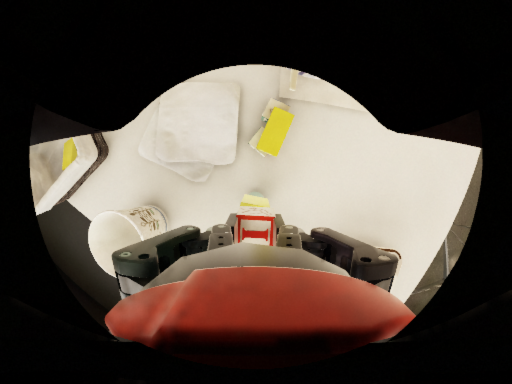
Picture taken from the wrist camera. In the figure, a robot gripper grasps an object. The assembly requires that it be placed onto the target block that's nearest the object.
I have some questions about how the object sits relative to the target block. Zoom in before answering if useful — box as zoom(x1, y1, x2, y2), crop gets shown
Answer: zoom(200, 170, 300, 270)
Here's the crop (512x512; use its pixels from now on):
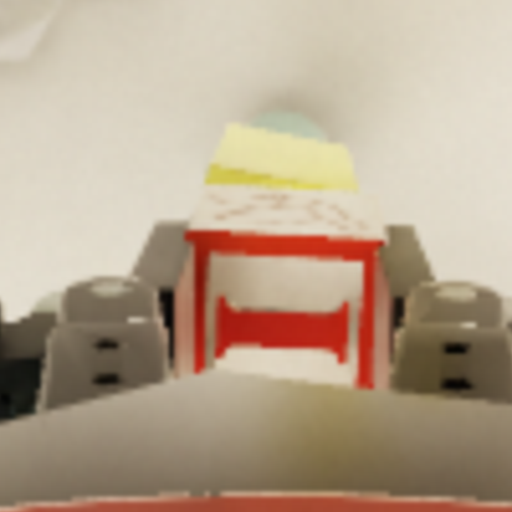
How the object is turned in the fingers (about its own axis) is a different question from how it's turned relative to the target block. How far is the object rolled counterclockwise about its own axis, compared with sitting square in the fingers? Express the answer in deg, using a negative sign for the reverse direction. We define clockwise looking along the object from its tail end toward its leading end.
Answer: -2
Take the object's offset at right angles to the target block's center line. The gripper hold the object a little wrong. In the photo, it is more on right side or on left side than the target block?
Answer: Right side
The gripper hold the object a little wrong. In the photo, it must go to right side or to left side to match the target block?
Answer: Left side
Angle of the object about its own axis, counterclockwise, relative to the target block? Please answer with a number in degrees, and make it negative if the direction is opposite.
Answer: 9
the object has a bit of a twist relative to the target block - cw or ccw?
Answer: ccw
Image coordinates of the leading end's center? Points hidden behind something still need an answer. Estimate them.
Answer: [287, 272]
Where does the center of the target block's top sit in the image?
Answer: [269, 254]
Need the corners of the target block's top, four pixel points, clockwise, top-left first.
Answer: [208, 163], [362, 194], [330, 341], [179, 311]
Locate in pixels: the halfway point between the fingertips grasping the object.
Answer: [283, 287]
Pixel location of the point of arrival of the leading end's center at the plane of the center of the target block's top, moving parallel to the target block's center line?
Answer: [287, 245]
